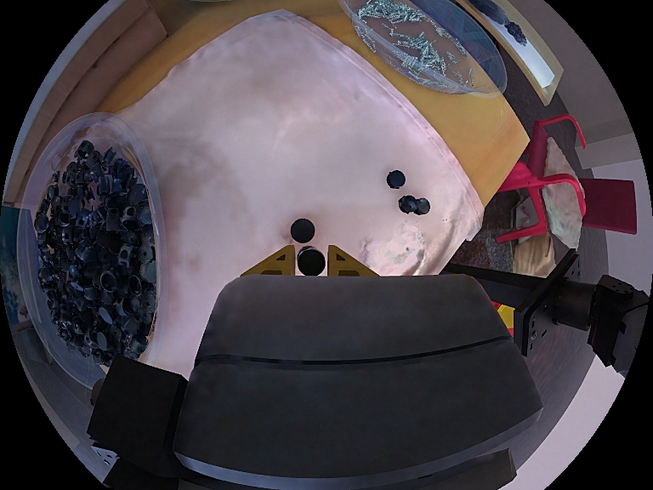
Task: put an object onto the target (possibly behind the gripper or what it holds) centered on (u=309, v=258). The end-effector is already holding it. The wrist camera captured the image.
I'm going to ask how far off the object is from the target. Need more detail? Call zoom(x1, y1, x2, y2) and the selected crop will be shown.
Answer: zoom(270, 200, 370, 300)
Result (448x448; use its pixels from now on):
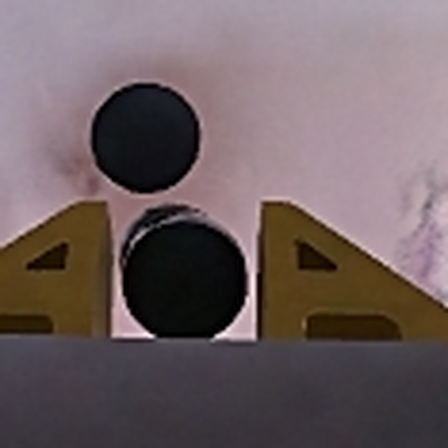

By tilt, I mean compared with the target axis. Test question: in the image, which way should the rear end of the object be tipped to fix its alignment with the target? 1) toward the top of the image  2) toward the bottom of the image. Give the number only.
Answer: 1

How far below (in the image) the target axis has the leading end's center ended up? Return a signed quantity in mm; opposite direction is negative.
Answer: +0.2

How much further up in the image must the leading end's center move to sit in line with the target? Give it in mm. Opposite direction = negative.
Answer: +0.2

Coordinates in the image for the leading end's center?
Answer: [183, 268]

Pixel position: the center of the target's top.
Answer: [176, 261]

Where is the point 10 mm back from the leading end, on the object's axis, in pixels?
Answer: [185, 283]

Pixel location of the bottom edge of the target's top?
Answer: [176, 316]

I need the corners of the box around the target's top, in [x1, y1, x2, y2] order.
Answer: [120, 206, 231, 316]

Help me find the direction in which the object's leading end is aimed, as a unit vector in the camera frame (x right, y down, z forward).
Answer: [-0.08, -0.13, 0.99]

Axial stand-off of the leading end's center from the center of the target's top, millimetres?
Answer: Unclear from nearly end-on: roughly 0 to 13 mm. A side view would help.

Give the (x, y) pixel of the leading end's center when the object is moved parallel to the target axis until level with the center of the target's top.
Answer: [178, 262]
